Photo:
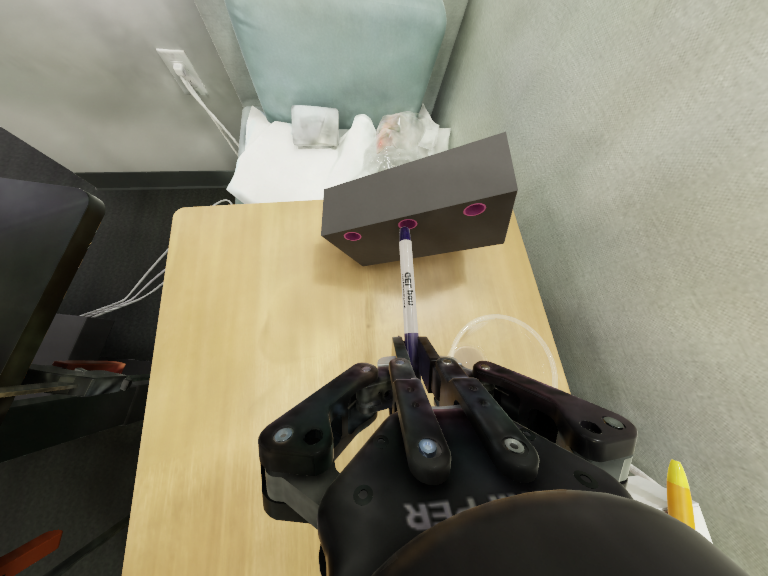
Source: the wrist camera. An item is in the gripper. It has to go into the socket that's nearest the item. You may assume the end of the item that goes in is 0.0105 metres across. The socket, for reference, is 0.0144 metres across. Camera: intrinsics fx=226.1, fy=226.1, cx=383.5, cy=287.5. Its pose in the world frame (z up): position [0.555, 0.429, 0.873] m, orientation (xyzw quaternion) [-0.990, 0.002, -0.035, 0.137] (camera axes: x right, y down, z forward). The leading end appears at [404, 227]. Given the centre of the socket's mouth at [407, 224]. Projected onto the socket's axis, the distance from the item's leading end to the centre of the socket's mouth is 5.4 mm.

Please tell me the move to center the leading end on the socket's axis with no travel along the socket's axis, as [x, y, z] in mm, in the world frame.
[3.8, 0.0, -3.4]
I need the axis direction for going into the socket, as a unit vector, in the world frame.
[0.00, 1.00, 0.00]
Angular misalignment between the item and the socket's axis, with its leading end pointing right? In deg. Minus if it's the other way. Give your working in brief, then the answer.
Leading end at [404, 227]
50 mm back along its center line: [407, 282]
If it were straight, that would be at [406, 282]
The difference has a component of 0.9 px right
At about 1.25 px/mm, that's 0.9 / 1.25 = 0.7 mm
Its tail end leans asin(0.7 / 50) = 1° that way, so its leading end points left
So: -1
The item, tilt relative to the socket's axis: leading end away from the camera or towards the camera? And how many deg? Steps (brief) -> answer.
If it were straight, the item would be seen about 60° from end-on
It's seen about 58° from end-on
Its tail end leans 60 - 58 = 2° towards the camera, so its leading end points away from the camera
So: 2° away
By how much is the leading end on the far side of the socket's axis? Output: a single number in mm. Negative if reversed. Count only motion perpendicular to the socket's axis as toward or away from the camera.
-4.1
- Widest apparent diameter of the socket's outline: 16 px
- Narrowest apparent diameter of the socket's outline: 9 px
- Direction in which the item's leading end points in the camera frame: [-0.02, -0.95, 0.30]
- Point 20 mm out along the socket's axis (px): [408, 244]
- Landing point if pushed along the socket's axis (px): [404, 222]
